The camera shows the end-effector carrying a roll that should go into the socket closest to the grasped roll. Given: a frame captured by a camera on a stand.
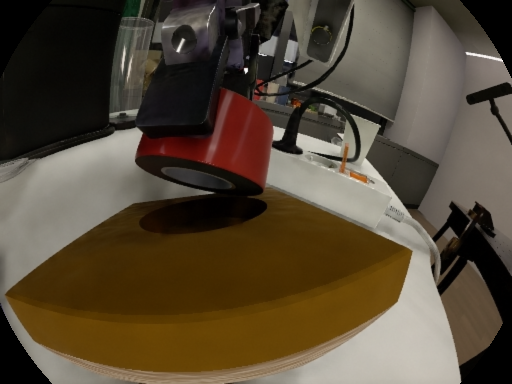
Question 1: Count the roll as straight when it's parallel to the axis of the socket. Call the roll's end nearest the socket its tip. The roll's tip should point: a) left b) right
b
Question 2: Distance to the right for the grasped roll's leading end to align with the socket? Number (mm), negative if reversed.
0
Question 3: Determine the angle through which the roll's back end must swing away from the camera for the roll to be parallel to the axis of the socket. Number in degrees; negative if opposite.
-16
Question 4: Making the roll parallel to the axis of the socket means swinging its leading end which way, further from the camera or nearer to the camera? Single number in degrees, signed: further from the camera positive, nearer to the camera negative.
16
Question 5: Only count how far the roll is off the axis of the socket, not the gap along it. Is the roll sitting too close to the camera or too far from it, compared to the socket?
Too close
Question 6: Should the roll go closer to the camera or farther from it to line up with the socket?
Farther
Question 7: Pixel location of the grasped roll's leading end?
(197, 180)
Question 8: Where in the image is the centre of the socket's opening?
(202, 210)
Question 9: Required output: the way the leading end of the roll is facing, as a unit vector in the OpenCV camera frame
[-0.18, 0.97, -0.19]
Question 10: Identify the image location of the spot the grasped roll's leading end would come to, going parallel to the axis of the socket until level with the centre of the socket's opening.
(202, 212)
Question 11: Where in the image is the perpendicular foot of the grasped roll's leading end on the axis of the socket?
(198, 179)
